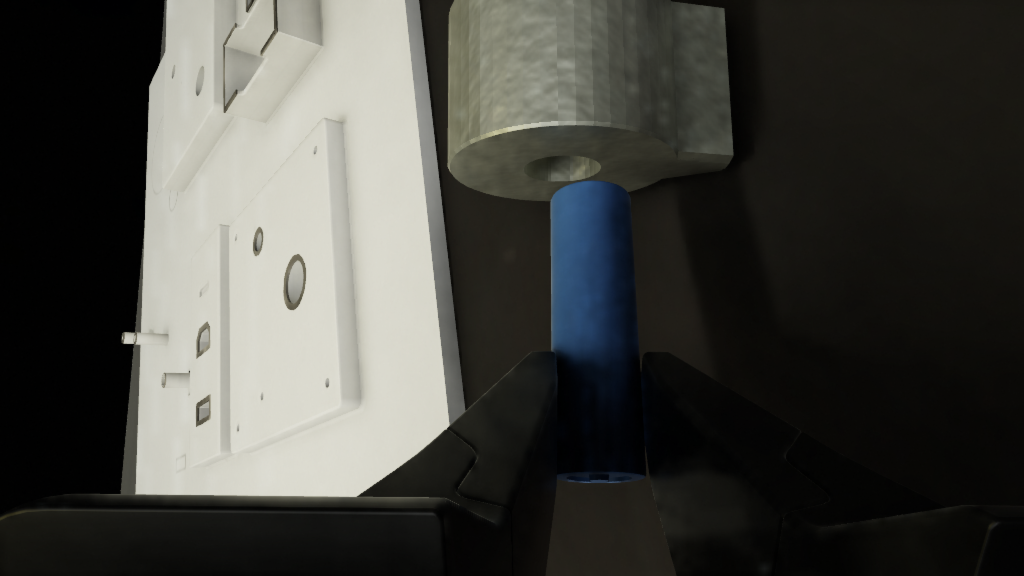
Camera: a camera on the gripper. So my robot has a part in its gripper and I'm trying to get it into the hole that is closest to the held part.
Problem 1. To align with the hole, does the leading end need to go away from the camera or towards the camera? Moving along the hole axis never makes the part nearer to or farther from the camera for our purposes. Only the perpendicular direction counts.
Away
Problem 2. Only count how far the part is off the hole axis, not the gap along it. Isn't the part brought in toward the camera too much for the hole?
Yes
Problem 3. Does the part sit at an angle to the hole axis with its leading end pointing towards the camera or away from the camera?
Away
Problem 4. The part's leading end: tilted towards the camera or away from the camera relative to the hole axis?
Away
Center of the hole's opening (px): [562, 169]
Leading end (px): [590, 196]
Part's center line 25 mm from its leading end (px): [594, 325]
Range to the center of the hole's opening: 13.5 cm
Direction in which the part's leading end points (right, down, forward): [0.01, -0.93, 0.37]
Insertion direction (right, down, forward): [-0.01, -0.99, 0.16]
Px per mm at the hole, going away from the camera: 1.7
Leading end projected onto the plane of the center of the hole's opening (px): [588, 155]
